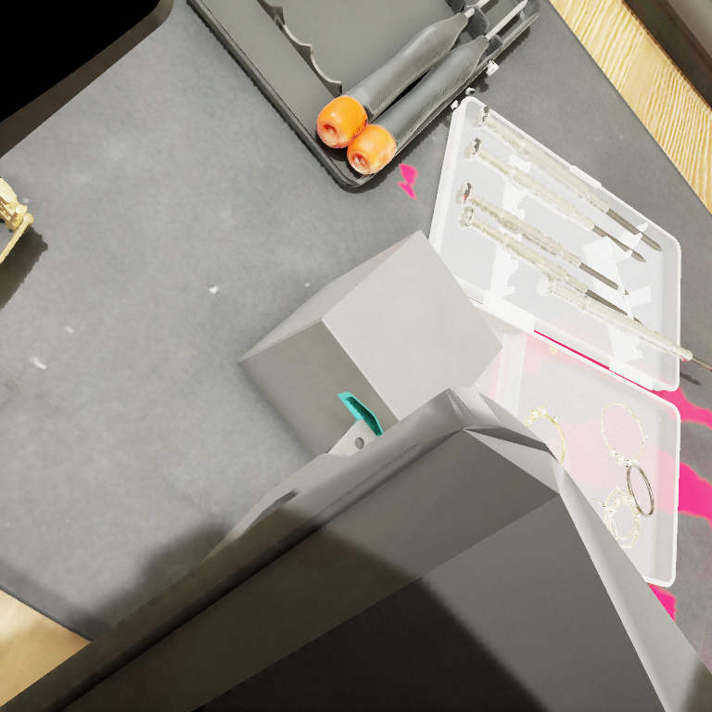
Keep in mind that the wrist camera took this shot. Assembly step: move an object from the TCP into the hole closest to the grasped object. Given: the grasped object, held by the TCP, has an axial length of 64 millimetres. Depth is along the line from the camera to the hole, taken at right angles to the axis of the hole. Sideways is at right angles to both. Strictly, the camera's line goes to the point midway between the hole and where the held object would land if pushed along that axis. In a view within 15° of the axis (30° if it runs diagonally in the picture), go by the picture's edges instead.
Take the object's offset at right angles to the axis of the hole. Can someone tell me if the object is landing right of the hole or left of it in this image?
It's landing right of it.
